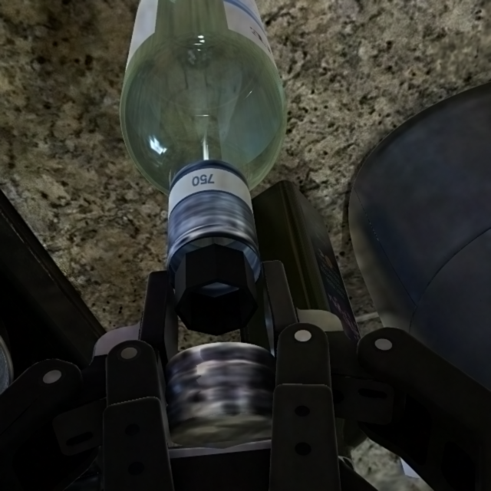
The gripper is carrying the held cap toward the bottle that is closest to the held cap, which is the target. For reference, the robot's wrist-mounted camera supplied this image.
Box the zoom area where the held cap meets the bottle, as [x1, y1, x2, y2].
[80, 221, 350, 491]
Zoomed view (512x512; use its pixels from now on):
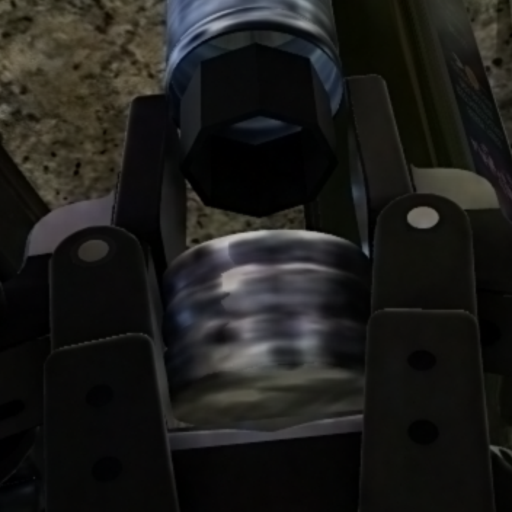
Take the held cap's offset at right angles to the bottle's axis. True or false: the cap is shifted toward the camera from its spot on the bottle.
False
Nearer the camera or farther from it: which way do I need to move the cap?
Nearer the camera.
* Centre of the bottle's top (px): [260, 165]
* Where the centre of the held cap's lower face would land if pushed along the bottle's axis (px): [261, 176]
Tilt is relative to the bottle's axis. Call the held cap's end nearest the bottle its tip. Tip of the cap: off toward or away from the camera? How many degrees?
Toward, 15.0°
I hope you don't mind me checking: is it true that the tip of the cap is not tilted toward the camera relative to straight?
No
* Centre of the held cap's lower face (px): [267, 272]
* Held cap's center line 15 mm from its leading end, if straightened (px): [273, 365]
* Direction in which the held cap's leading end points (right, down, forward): [-0.08, -0.82, 0.56]
